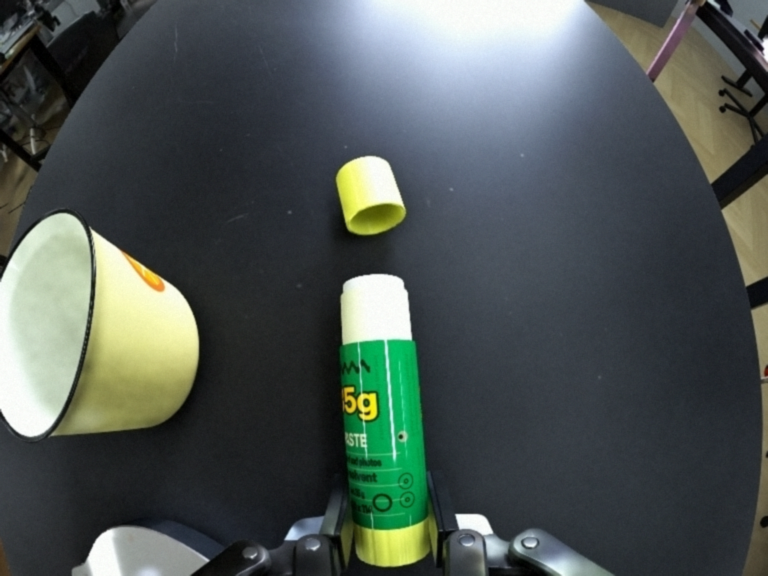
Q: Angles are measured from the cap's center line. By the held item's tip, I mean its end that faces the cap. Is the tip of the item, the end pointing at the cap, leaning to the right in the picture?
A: Yes

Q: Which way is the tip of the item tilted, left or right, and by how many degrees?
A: Right, 10 degrees

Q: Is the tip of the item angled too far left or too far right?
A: Too far right

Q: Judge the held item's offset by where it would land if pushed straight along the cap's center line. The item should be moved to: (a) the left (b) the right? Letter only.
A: b

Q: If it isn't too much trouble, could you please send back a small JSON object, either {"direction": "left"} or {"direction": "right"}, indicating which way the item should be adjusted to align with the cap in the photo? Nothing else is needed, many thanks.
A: {"direction": "right"}

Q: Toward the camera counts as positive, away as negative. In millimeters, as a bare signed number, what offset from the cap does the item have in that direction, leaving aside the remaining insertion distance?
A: 16.4

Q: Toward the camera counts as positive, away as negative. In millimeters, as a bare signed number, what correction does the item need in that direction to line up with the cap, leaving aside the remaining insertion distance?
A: -16.4
